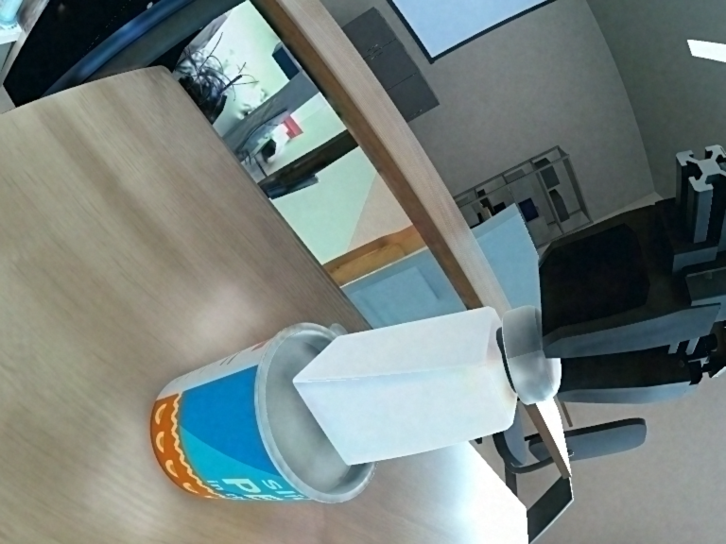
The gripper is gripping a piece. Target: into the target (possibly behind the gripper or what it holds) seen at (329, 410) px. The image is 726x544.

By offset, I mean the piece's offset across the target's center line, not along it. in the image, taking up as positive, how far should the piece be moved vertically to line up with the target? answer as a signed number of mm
-3 mm

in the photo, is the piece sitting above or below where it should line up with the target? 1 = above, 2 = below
1

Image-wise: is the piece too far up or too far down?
Too far up

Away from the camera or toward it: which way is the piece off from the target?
away

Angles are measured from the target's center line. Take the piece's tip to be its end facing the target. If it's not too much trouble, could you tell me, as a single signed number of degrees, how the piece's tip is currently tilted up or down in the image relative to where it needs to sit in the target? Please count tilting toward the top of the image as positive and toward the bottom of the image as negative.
+5°

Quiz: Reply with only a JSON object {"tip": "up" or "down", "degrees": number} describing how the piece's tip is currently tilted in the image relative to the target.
{"tip": "up", "degrees": 5}

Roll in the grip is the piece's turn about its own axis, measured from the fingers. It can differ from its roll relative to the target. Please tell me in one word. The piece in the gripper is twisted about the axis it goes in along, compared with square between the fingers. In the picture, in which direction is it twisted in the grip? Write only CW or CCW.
CW

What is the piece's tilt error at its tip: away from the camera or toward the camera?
The tip is off by 4° away from the camera.
